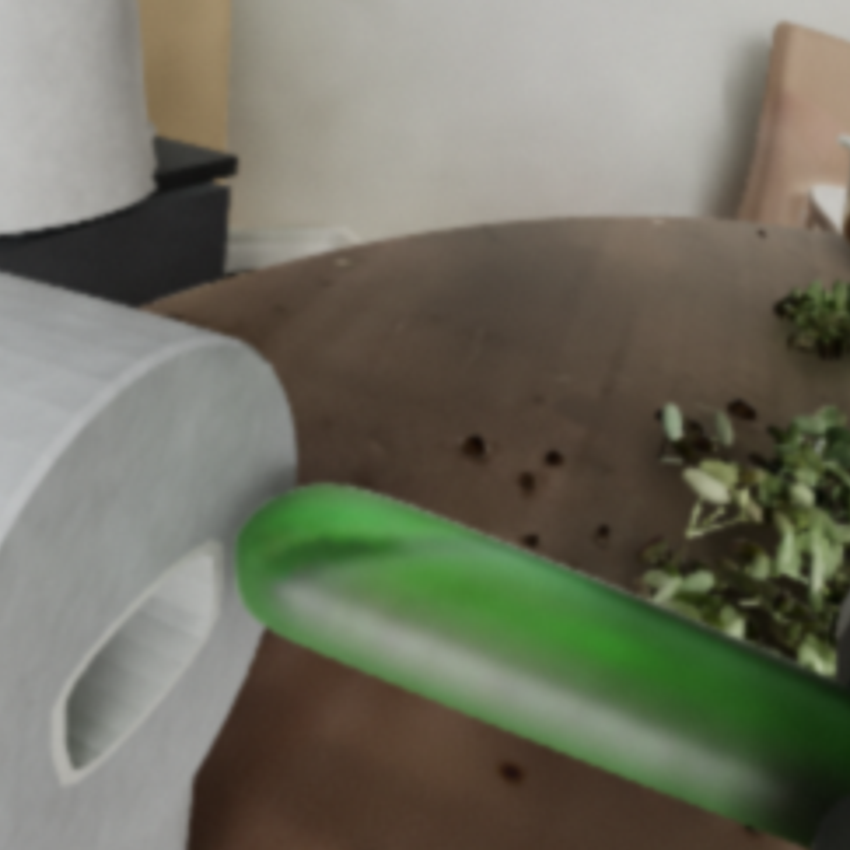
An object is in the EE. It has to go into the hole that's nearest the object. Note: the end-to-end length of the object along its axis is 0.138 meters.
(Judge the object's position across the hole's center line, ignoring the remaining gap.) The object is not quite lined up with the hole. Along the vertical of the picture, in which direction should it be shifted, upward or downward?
Downward

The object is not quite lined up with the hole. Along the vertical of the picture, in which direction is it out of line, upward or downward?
Upward

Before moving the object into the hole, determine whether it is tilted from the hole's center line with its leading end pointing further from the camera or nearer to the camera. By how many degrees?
further, 0.2 degrees

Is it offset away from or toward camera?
Away

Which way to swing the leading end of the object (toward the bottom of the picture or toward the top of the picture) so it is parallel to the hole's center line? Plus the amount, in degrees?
down, 0.5 degrees
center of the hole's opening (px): [145, 658]
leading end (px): [252, 530]
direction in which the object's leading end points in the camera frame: [-0.85, -0.36, 0.37]
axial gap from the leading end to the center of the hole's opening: 0.3 cm
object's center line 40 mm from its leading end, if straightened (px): [732, 724]
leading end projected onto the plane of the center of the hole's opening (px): [223, 518]
